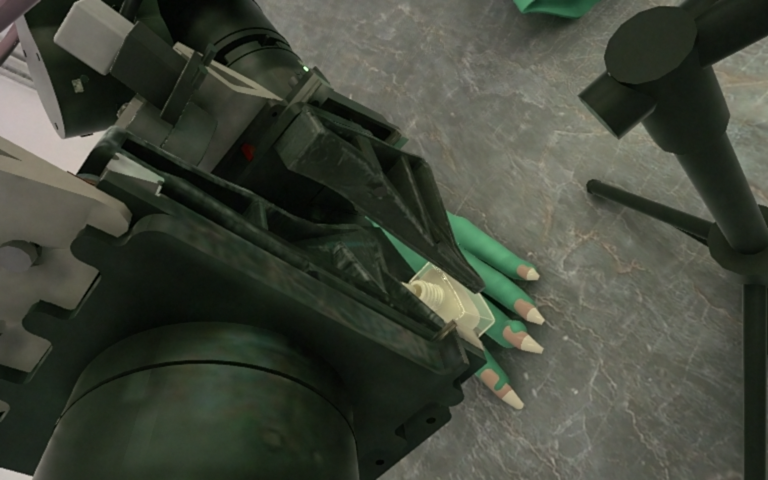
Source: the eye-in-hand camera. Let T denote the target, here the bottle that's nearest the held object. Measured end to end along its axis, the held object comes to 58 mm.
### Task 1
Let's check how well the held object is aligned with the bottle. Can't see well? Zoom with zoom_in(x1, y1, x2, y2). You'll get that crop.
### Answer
zoom_in(380, 240, 480, 340)
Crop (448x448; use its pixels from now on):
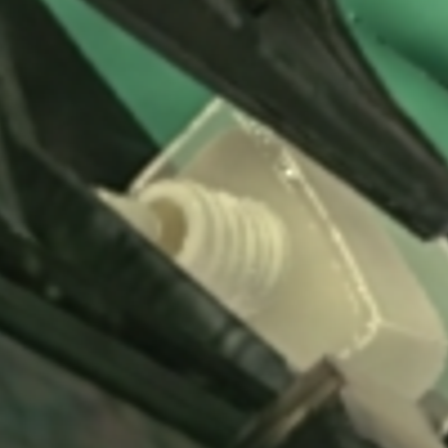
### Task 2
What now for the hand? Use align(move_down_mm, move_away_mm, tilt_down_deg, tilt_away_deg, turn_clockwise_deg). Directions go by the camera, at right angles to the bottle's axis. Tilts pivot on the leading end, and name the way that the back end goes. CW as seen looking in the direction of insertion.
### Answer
align(-0.1, 0.3, 0, -2, 0)
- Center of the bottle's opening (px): (160, 230)
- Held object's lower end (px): (154, 229)
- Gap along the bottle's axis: 1.3 mm
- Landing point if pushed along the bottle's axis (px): (161, 232)
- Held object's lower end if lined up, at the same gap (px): (152, 227)
